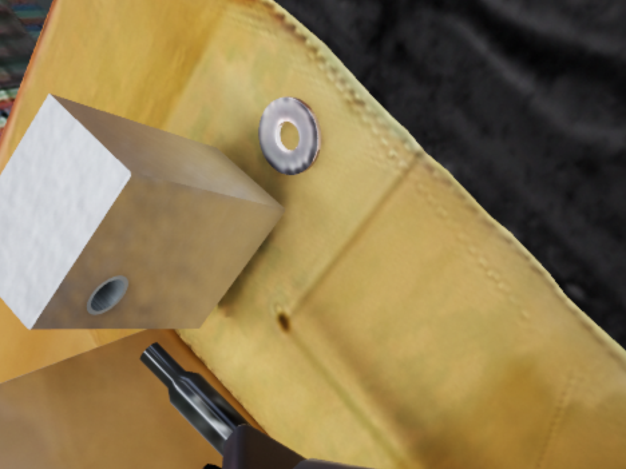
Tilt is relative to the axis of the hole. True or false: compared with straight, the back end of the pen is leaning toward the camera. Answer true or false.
false
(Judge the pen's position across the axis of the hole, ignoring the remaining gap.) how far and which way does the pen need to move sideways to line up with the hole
2 mm right
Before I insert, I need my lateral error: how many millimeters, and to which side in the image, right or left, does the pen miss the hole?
2 mm, left
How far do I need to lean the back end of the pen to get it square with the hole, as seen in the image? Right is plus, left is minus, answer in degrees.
-2°
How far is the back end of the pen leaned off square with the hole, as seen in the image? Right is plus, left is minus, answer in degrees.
2°
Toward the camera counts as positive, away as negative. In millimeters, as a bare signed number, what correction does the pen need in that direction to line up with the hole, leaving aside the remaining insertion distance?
-7
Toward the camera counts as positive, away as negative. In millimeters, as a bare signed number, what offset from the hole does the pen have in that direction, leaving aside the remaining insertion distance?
7
